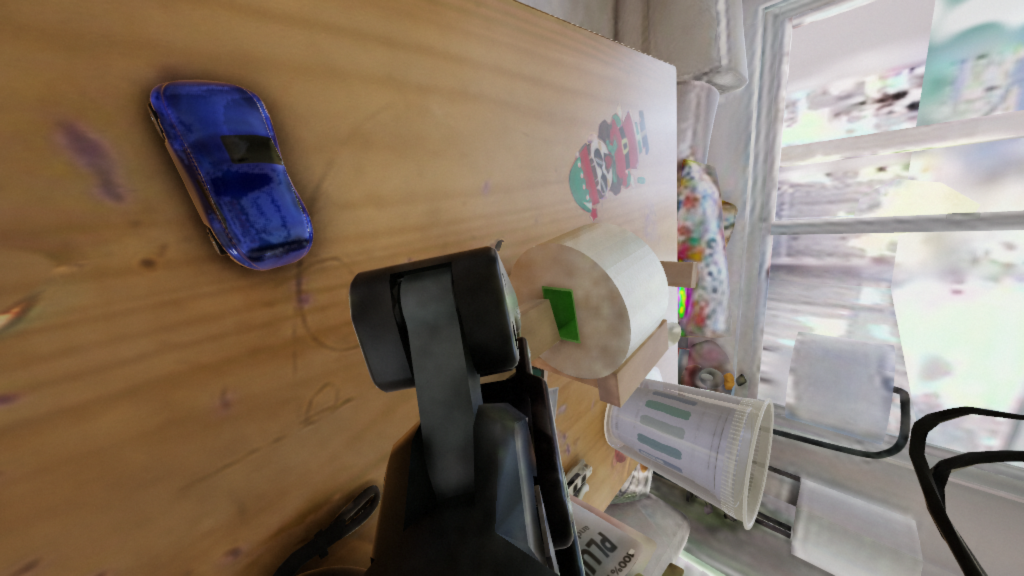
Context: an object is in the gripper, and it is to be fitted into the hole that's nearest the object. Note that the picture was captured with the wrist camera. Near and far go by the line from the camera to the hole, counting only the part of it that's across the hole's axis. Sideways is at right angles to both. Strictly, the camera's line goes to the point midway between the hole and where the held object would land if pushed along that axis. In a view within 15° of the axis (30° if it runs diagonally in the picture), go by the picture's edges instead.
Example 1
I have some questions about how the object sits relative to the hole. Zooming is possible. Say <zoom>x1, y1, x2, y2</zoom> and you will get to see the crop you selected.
<zoom>490, 260, 590, 360</zoom>
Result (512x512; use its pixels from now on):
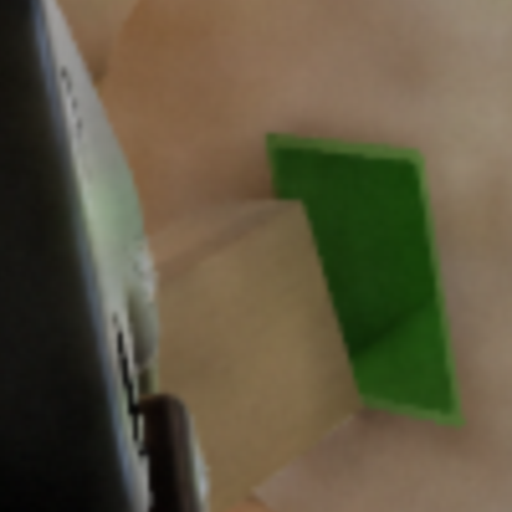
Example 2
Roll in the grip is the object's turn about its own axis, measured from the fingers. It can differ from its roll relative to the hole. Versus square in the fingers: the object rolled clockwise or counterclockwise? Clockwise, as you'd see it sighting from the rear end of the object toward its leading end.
counterclockwise
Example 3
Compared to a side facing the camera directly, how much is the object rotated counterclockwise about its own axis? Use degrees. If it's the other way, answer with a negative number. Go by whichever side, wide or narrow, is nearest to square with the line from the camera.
-25
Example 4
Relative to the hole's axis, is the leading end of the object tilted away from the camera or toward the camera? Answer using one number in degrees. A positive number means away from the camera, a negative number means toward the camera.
0
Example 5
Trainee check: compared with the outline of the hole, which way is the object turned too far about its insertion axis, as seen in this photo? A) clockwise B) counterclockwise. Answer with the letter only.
B
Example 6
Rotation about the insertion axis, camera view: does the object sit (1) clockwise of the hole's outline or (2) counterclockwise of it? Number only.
2
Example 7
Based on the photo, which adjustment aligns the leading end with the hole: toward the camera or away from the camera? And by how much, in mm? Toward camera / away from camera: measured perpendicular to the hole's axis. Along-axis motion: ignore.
toward, 8 mm
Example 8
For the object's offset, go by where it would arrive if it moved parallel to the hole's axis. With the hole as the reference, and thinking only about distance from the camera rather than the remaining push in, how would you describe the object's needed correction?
Closer to the camera
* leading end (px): (285, 303)
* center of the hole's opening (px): (362, 279)
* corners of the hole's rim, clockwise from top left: (271, 145), (416, 161), (455, 415), (314, 383)
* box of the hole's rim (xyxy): [271, 145, 455, 415]
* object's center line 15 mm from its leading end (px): (197, 361)
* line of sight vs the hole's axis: 45°
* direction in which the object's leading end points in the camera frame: [0.68, -0.35, 0.64]
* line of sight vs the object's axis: 48°
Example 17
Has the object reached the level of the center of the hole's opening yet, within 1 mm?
no
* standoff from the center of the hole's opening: 4 mm
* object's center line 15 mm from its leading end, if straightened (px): (197, 361)
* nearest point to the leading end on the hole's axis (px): (341, 293)
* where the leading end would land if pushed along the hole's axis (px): (307, 289)
